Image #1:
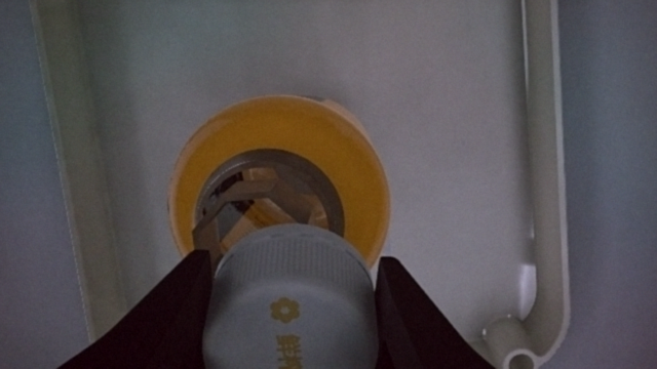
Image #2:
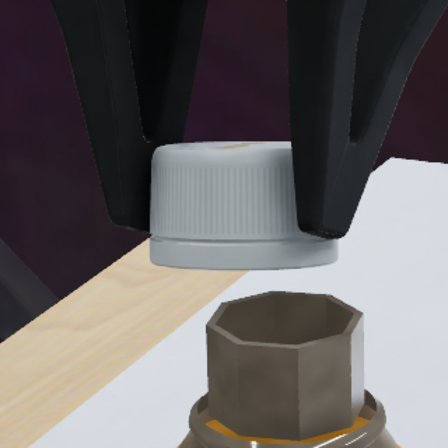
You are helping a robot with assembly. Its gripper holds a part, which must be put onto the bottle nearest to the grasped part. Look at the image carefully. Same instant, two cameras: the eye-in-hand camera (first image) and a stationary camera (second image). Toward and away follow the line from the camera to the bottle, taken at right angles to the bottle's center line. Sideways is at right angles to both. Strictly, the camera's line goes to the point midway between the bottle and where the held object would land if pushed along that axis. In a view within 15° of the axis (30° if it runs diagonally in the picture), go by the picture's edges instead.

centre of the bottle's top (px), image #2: (284, 318)
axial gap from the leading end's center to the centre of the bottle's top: 6.6 mm
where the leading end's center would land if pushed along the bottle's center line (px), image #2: (244, 299)
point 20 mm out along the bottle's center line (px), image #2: (282, 202)
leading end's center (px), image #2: (243, 261)
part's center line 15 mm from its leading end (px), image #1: (291, 342)
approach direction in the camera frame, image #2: [0.04, 0.93, 0.35]
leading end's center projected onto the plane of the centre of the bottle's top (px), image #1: (297, 281)
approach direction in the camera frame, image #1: [0.06, -0.17, 0.98]
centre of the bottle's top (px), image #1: (252, 250)
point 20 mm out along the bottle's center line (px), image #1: (232, 282)
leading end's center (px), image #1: (293, 292)

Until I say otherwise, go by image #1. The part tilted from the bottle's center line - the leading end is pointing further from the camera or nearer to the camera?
nearer

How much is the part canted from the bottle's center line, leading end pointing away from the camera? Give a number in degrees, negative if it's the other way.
-12

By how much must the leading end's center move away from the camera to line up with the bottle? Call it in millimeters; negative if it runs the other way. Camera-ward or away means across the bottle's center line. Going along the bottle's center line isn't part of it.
-2.1

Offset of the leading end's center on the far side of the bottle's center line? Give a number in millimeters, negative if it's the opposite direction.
+2.1
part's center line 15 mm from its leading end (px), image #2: (243, 171)

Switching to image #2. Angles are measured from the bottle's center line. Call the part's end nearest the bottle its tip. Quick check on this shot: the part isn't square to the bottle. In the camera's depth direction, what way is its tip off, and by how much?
Toward the camera, 15°

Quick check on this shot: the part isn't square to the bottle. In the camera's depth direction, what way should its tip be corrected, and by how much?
Away from the camera, 15°
